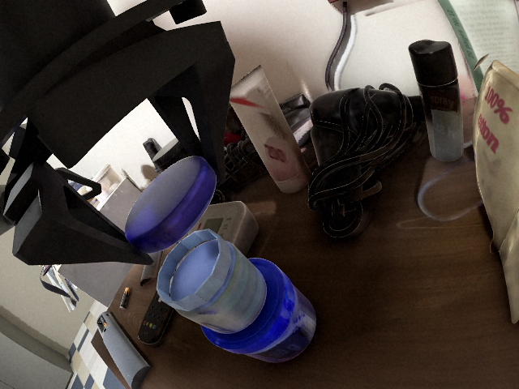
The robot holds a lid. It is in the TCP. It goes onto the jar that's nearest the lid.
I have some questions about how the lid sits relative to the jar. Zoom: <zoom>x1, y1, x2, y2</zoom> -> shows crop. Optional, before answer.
<zoom>80, 120, 320, 360</zoom>
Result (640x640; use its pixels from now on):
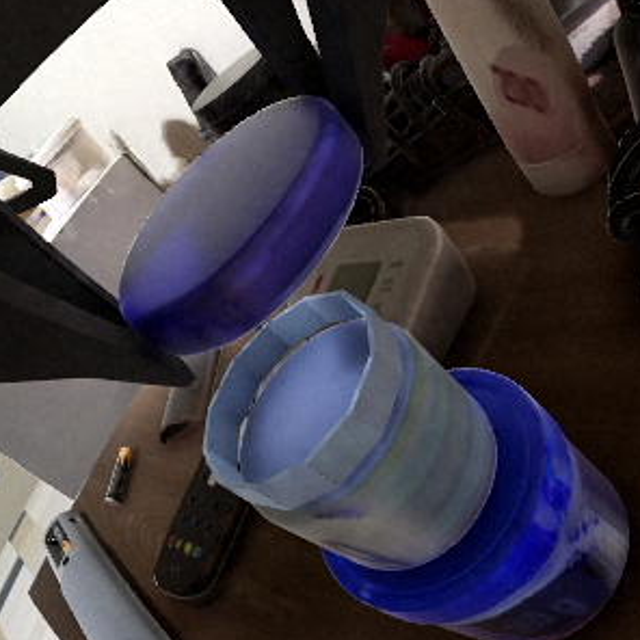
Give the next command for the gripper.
Tilt the lid's rear end 4° to the far side, pivoting on its leading end. Move the lid 19.2 mm toward the bottom of the picture and 1.1 mm to the far side. Then push it straight on.
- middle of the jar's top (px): [281, 383]
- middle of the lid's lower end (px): [253, 240]
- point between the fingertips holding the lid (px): [273, 261]
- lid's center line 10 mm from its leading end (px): [221, 208]
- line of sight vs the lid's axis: 65°
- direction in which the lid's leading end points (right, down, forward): [0.48, 0.66, 0.58]
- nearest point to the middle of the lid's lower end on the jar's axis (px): [190, 308]
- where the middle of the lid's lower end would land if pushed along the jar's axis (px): [337, 321]
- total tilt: 4°
